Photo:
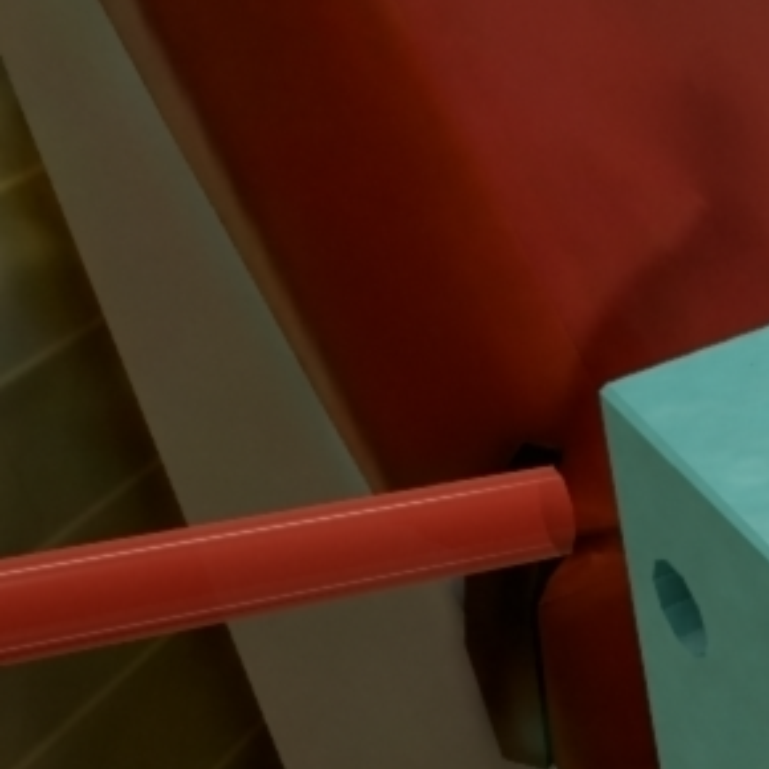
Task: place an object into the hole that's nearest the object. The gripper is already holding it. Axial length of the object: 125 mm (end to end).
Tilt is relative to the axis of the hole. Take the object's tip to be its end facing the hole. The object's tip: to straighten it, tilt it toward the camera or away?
Toward, by 4°.

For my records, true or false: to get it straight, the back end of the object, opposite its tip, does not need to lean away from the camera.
False

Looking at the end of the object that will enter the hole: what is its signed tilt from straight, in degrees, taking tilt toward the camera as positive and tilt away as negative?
-4°

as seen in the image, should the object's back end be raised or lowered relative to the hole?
it should be lowered.

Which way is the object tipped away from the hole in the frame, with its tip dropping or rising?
dropping

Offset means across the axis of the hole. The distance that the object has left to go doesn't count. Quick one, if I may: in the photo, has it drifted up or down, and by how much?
Up, 8.3 mm

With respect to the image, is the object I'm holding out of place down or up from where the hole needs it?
up

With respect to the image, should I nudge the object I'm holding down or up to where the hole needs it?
down

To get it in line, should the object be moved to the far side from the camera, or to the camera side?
To the far side from the camera, 5.2 mm.
